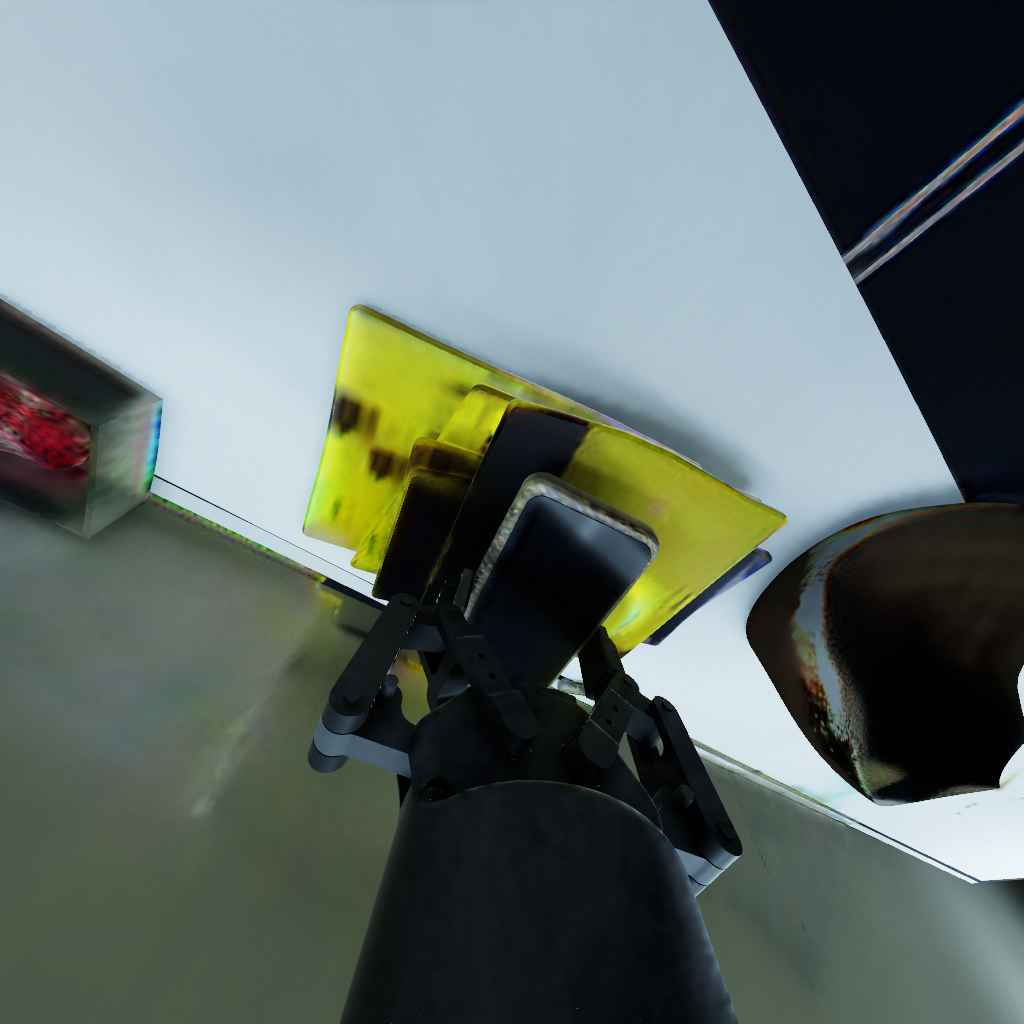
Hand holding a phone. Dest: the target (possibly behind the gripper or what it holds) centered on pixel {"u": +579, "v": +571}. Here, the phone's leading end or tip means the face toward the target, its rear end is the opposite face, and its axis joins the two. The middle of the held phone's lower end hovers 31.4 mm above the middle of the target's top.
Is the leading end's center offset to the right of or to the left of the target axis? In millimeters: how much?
Left, 32.3 mm
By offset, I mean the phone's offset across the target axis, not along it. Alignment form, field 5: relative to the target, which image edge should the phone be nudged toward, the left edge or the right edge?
Right edge
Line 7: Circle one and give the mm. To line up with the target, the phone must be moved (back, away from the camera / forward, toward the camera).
Back, away from the camera, 8.0 mm
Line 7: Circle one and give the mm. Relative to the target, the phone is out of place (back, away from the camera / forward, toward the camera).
Forward, toward the camera, 8.0 mm
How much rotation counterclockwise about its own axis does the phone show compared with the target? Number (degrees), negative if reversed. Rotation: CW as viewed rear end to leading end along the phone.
0
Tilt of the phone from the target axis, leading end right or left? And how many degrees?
Right, 3°
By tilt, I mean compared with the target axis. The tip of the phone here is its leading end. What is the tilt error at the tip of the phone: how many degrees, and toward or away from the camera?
10° away from the camera
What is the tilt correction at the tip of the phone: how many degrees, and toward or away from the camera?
10° toward the camera
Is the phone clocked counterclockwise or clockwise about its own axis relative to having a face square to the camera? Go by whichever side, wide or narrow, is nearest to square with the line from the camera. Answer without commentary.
Clockwise
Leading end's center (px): (530, 606)
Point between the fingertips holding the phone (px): (528, 608)
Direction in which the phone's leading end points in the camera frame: [0.10, -0.46, 0.88]
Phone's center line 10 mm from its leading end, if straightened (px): (530, 621)
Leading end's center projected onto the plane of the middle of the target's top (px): (529, 567)
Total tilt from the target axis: 11°
